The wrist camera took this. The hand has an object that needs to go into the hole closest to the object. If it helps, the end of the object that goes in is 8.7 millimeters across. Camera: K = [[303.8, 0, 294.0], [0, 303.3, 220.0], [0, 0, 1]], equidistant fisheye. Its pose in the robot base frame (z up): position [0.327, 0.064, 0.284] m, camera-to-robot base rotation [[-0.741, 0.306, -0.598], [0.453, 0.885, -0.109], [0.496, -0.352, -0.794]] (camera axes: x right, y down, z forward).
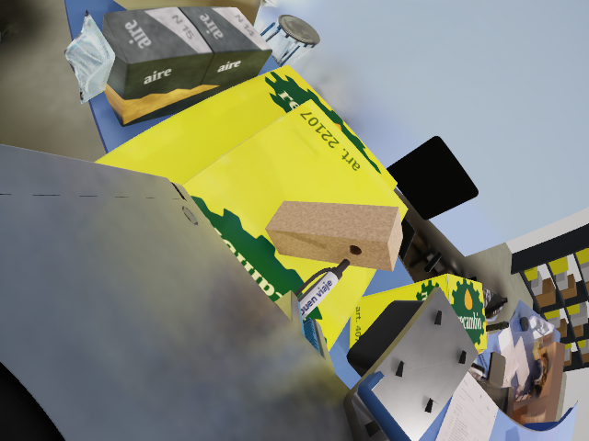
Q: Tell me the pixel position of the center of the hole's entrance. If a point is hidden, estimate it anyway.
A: [354, 250]
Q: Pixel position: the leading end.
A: [346, 261]
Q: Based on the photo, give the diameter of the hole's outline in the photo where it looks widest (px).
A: 15 px
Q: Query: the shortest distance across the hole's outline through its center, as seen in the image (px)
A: 9 px
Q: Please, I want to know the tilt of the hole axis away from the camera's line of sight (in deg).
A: 55°
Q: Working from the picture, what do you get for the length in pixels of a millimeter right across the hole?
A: 1.6
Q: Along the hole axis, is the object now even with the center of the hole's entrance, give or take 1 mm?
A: no
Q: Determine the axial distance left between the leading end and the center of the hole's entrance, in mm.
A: 5.5 mm
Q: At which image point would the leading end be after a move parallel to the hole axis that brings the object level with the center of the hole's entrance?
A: [349, 255]
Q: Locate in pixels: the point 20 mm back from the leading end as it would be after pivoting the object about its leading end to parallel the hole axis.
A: [335, 287]
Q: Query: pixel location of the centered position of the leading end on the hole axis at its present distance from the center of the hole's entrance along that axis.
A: [351, 256]
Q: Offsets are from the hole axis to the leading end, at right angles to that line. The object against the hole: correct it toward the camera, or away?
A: toward the camera
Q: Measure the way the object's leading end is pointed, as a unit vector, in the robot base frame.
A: [-0.96, -0.24, 0.15]
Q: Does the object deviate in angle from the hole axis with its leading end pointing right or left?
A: right
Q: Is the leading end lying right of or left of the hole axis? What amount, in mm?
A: left, 1.6 mm
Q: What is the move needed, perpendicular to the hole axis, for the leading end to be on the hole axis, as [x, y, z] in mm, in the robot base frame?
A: [1.0, -1.9, 7.2]
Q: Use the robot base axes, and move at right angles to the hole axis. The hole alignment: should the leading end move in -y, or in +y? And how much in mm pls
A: -y, 1.9 mm
